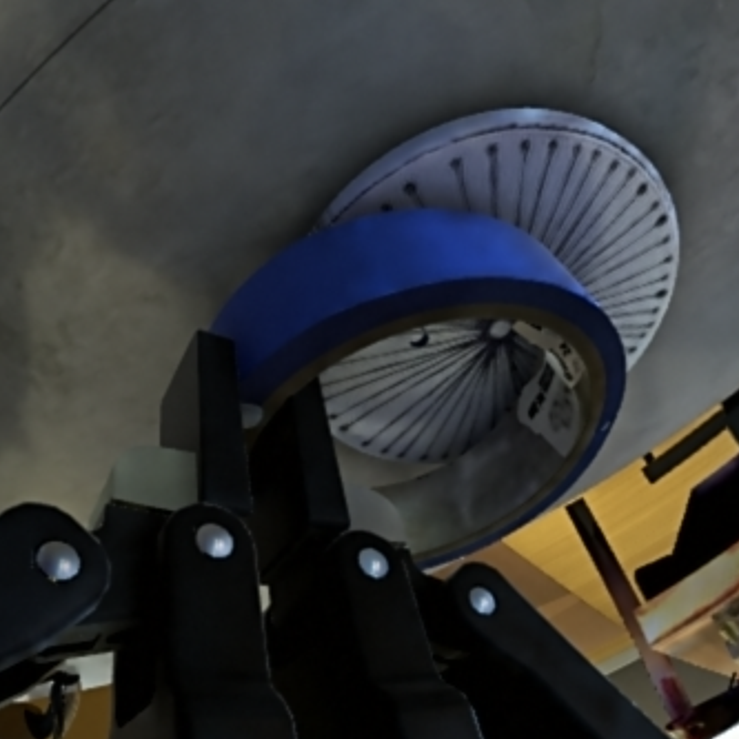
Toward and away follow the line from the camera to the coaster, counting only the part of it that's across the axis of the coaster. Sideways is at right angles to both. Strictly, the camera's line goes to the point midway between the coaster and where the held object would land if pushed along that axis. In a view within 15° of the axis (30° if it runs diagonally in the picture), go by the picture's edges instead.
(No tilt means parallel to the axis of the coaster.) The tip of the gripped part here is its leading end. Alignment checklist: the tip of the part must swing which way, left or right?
right
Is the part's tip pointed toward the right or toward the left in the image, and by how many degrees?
Toward the left, 3°
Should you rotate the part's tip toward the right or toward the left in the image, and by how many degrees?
Toward the right, 3°
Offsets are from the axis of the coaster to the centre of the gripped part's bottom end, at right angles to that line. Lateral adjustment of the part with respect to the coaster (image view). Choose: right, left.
Right
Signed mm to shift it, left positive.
-29.6 mm
